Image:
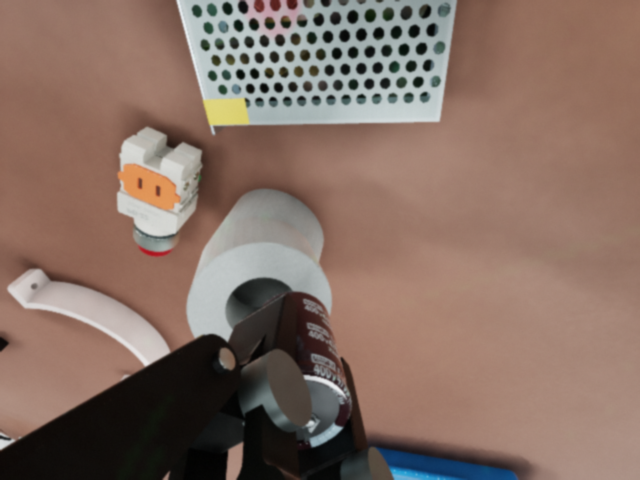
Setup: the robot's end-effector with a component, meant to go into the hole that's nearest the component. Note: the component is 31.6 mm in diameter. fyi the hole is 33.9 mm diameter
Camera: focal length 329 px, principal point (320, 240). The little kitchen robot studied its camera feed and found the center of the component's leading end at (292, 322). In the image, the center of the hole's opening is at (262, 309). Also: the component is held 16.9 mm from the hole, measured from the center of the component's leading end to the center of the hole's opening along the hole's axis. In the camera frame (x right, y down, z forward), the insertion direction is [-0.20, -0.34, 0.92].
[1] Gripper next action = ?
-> Tilt the component's rear end 5° right, pivoting on its leading end. Shift the component 12.3 mm left and 1.5 mm away from the camera. Then push it straight in.
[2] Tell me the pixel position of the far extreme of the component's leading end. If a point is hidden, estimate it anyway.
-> (296, 352)
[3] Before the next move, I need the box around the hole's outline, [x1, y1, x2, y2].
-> [225, 277, 298, 340]
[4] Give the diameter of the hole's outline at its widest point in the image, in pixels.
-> 74
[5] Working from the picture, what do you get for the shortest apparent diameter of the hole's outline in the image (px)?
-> 62
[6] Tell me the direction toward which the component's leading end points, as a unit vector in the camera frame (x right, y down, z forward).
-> [-0.12, -0.35, 0.93]
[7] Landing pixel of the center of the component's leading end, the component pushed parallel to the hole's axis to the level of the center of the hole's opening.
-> (288, 302)
